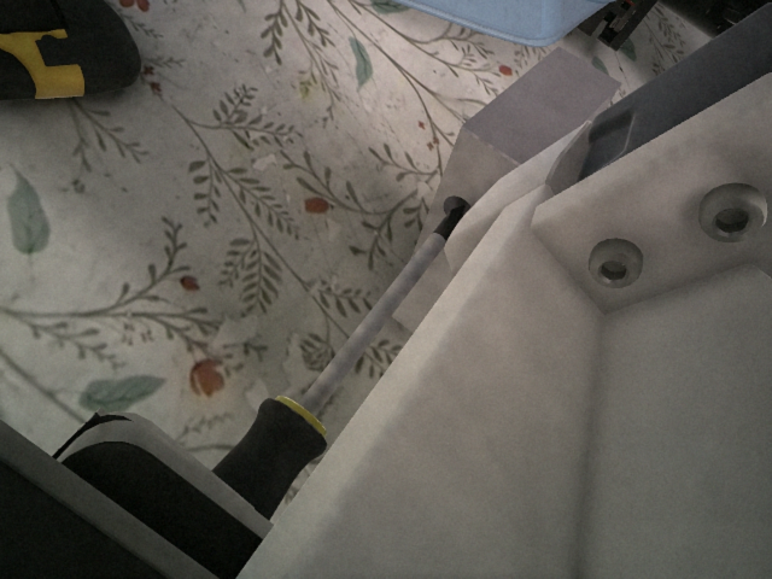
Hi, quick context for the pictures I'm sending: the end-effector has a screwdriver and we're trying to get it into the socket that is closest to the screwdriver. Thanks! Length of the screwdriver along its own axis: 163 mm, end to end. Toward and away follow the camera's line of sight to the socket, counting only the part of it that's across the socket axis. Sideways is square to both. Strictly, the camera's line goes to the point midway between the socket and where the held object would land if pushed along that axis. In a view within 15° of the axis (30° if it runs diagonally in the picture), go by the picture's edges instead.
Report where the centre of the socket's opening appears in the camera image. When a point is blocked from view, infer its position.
(458, 211)
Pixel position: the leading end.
(463, 206)
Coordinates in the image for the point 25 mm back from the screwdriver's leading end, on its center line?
(418, 264)
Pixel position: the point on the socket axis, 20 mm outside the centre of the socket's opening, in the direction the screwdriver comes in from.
(421, 247)
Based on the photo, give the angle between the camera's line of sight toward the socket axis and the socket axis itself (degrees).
47°
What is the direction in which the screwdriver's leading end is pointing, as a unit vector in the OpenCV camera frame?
[0.56, -0.71, 0.42]
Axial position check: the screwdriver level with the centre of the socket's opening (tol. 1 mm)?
yes
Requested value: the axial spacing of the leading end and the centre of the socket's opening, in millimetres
0.9 mm
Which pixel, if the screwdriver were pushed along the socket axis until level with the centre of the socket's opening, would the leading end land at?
(465, 204)
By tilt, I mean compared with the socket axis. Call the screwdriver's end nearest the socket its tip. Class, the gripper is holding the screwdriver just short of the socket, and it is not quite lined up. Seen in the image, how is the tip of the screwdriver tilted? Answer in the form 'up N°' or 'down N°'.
up 7°
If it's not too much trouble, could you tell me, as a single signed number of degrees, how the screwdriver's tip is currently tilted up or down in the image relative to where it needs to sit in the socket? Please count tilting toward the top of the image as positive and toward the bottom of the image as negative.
+7°
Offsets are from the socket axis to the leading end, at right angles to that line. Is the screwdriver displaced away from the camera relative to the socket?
No
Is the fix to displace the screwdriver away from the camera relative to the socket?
Yes
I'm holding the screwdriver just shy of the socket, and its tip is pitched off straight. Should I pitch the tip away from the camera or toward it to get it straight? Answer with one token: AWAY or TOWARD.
AWAY
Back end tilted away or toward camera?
away
